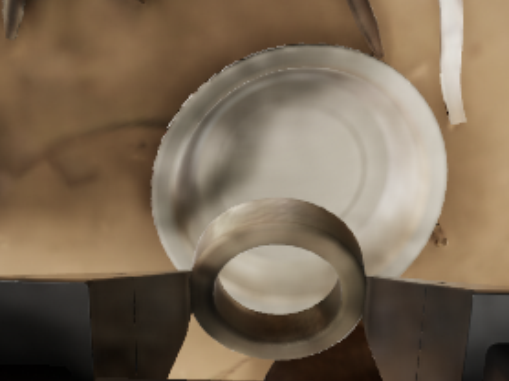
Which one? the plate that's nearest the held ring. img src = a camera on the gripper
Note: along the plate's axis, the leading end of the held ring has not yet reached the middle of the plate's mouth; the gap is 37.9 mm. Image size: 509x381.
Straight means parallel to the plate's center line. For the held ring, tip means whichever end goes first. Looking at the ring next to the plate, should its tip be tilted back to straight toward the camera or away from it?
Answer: Its tip should be tilted back away from the camera.

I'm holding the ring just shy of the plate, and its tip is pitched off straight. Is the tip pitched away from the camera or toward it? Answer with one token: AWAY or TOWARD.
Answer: TOWARD

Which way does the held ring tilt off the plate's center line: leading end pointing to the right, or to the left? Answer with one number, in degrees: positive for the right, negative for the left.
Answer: 11
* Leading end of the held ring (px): [278, 267]
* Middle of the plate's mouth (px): [305, 197]
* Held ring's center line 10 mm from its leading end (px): [278, 289]
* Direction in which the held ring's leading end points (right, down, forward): [-0.02, -0.55, 0.83]
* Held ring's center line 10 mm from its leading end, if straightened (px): [284, 286]
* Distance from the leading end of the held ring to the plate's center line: 16 mm
